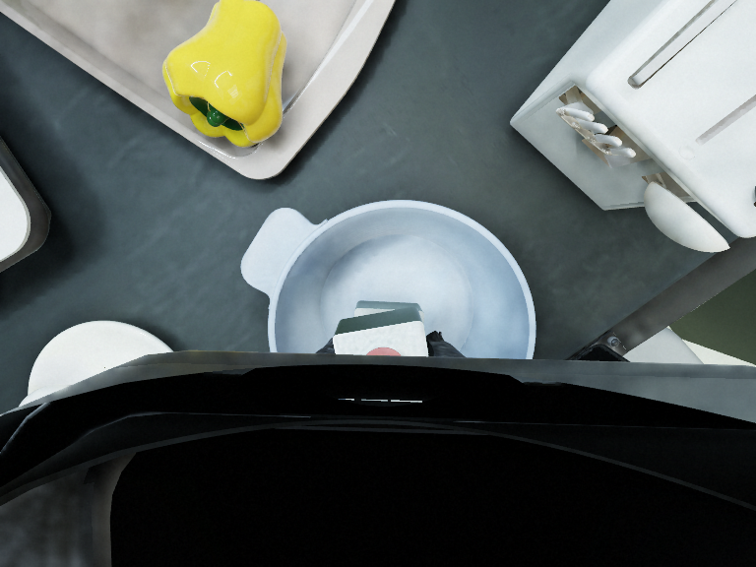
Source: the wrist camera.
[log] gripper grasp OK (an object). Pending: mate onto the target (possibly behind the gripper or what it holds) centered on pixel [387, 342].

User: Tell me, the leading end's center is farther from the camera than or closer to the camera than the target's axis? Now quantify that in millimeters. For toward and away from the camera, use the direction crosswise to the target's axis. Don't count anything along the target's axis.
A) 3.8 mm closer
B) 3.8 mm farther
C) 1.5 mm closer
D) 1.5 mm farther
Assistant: A
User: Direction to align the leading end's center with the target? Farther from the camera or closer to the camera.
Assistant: Farther
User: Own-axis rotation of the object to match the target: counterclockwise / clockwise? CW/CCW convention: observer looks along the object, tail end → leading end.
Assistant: Clockwise
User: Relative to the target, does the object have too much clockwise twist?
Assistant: No.
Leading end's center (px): (384, 348)
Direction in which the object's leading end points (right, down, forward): [0.01, -0.21, 0.98]
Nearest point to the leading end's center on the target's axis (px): (389, 355)
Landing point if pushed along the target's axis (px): (383, 336)
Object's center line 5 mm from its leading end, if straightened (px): (384, 351)
